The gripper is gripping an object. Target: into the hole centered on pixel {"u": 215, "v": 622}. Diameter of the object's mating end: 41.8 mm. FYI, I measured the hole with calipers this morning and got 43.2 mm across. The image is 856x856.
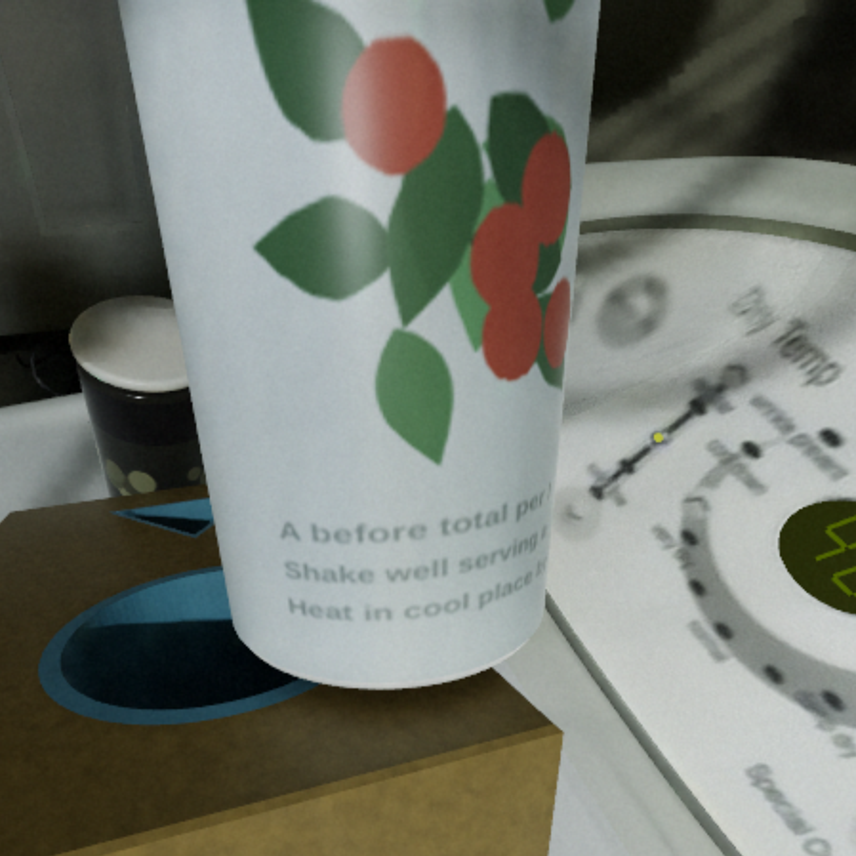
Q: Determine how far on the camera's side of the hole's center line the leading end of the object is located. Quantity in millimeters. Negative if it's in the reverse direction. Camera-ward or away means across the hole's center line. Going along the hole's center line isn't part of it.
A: +6.5
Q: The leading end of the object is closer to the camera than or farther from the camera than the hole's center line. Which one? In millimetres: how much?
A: closer, 6.5 mm
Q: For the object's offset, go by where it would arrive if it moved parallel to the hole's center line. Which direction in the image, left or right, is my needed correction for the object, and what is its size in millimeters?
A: Left, 24.1 mm
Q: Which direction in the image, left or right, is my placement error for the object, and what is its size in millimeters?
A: Right, 24.1 mm
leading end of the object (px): [383, 610]
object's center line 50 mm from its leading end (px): [368, 160]
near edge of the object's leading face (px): [419, 694]
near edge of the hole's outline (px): [199, 707]
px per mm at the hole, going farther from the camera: 3.0
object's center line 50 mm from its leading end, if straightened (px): [364, 162]
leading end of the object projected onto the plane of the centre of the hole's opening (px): [383, 623]
